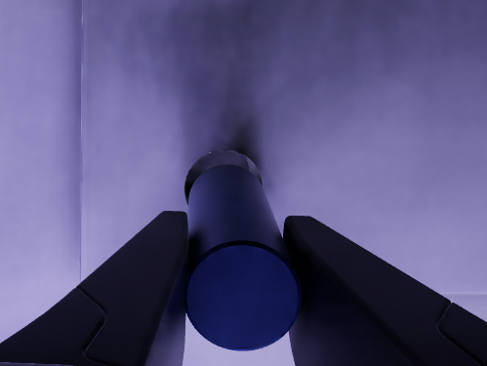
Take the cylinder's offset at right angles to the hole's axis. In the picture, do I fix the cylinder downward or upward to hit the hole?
Fix it upward in the picture.
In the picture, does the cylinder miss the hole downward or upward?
It misses downward in the picture.
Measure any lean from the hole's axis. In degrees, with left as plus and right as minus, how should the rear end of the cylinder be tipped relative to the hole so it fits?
-7°
